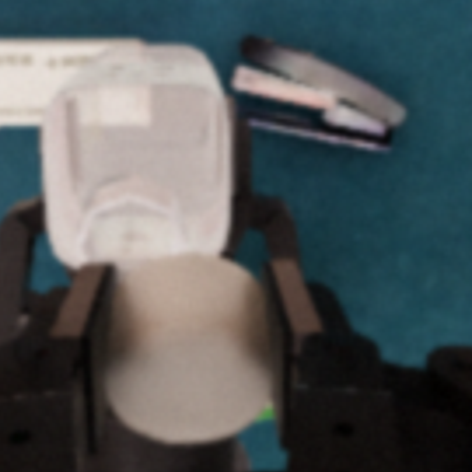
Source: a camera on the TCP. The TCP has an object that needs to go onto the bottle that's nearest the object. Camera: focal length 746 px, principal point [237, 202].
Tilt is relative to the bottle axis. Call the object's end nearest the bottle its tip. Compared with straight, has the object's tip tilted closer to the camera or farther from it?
Closer to the camera.

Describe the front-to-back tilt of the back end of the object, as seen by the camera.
Leaning away from the camera

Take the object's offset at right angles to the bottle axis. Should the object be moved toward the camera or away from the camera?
toward the camera

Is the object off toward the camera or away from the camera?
away from the camera

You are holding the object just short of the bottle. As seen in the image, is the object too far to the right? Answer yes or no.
Yes
